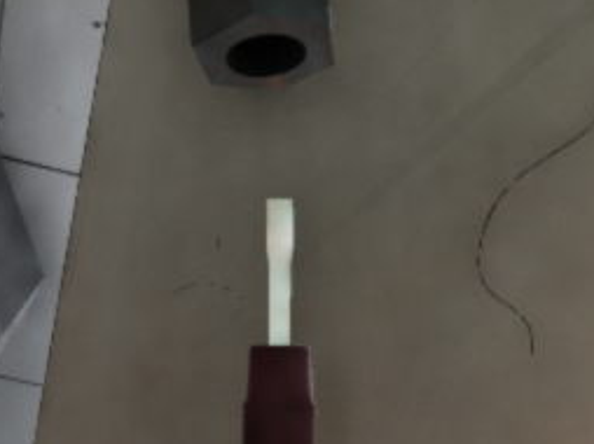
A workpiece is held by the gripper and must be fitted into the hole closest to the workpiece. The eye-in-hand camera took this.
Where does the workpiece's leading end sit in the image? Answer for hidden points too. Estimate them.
[279, 199]
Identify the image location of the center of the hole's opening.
[266, 56]
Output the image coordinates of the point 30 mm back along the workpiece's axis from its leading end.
[279, 398]
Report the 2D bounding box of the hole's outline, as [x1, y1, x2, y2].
[225, 34, 306, 77]
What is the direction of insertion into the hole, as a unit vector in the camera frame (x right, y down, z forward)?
[-0.08, -0.98, 0.16]
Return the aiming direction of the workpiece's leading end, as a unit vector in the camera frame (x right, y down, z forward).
[0.00, -1.00, 0.03]
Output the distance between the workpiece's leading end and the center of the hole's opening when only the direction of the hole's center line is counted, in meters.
0.0210 m
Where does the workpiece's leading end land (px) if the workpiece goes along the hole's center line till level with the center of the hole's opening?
[268, 71]
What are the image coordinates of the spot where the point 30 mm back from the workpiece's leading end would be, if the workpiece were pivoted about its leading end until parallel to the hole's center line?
[297, 397]
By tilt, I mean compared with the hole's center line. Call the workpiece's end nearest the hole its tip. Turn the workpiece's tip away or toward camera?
away
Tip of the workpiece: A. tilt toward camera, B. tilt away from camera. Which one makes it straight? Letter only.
B
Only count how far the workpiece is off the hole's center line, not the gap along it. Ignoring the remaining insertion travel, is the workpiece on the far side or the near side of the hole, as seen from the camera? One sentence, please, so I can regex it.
It is on the far side.
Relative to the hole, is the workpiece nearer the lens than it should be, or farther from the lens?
Farther
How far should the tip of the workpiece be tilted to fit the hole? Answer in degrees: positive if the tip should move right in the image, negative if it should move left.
-5.2°
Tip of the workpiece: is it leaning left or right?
Right.
